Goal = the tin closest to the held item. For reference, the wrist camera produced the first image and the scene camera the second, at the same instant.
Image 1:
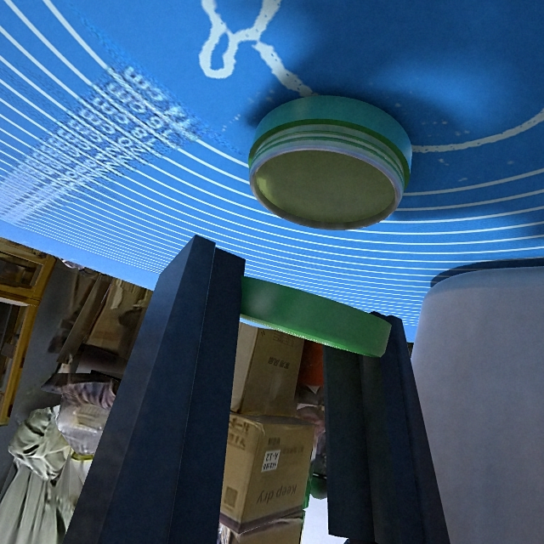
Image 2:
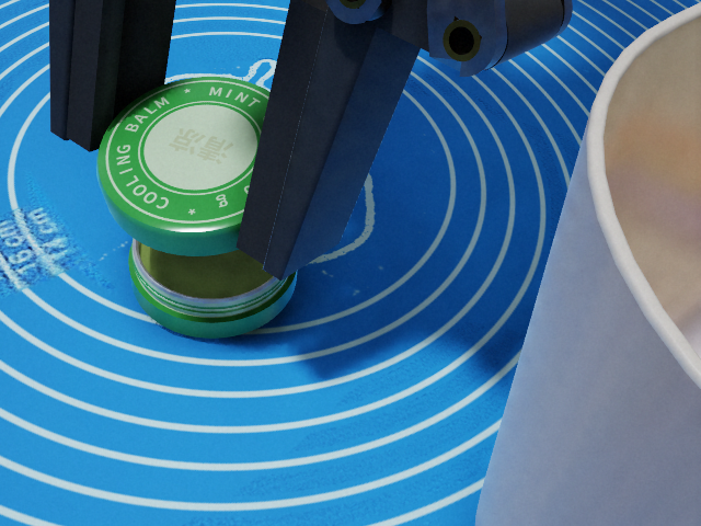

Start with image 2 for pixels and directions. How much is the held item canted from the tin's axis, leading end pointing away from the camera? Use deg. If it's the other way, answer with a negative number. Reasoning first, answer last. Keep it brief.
If it were straight, the held item would be seen about 47° from end-on
It's seen about 41° from end-on
Its tail end leans 47 - 41 = 6° toward the camera, so its leading end points away from the camera
Answer: +6
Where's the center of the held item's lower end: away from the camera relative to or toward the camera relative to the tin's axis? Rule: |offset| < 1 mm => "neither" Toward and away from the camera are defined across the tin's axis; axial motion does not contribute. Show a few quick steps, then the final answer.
Image 2: leading end at (206, 172), tin at (214, 239)
Image 1: leading end at (300, 300), tin at (321, 197)
Let g be the gap along the axis, d the offset away from image 2's camera, and s the offset to the right in image 2
s ≈ -1.1 mm
In image 2 it looks 15.3 mm out along the axis: 0.68 g + 0.74 d = 15.3
In image 1 it looks 26.9 mm out along the axis: 0.86 g - 0.51 d - 0.06 s = 26.9
Solving: g = 28.1 mm, d = -5.2 mm
Answer: Toward
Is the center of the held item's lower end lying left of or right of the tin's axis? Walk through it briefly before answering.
Leading end at (206, 172), tin at (214, 239)
Gap along the axis ≈ 28.3 mm
Pushed straight on, it lands at (210, 254)
Its miss has a component of 4.5 px left
Scale that way ≈ 3.97 px/mm
Offset = 4.5 / 3.97 = 1.1 mm
Answer: Left
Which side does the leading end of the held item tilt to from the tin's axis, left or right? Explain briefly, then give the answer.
Leading end at (206, 172)
10 mm back along its center line: (200, 142)
If it were straight, that would be at (205, 138)
The difference has a component of 5.5 px left
At about 4.66 px/mm, that's 5.5 / 4.66 = 1.2 mm
Its tail end leans asin(1.2 / 10) = 7° that way, so its leading end points right
Answer: Right
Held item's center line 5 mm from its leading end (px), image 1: (295, 318)
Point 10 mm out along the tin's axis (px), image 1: (315, 230)
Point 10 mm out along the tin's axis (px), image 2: (213, 212)
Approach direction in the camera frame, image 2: [-0.10, 0.65, 0.75]
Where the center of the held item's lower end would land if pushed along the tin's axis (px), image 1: (317, 206)
